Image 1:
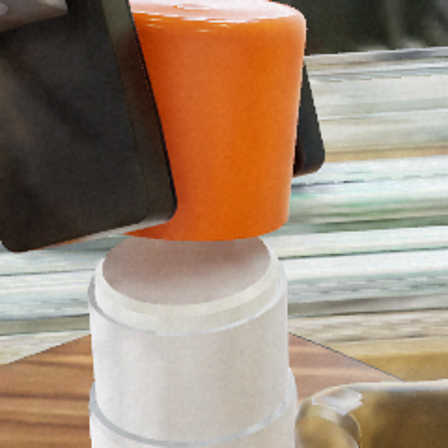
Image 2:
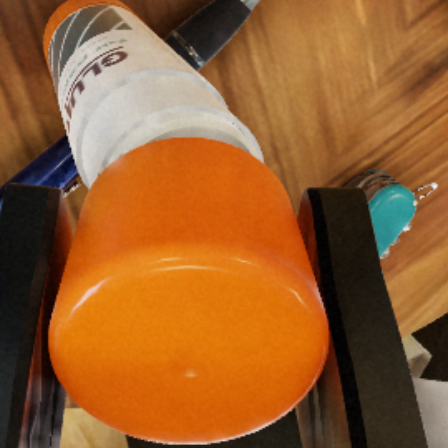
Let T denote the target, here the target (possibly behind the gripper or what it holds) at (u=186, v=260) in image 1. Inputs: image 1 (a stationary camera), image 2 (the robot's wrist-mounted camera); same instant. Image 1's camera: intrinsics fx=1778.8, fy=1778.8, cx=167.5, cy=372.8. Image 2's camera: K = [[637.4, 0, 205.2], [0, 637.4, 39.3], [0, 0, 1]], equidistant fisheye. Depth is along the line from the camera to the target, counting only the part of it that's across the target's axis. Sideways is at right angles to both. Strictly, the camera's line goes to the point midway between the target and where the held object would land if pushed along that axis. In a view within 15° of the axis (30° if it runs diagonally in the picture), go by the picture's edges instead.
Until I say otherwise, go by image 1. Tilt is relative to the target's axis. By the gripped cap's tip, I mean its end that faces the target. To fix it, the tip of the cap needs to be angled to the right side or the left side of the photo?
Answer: It needs to be angled to the right side.
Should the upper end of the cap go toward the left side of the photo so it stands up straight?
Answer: Yes
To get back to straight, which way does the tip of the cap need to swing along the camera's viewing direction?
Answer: Away from the camera
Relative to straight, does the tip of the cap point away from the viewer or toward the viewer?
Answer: toward
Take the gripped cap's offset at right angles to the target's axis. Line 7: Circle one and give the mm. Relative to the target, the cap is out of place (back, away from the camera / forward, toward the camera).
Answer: Back, away from the camera, 3 mm
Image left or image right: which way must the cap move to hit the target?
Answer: Image right
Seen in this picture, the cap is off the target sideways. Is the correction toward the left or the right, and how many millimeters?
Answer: Toward the right, 1 mm
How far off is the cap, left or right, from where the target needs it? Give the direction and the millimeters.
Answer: 1 mm left
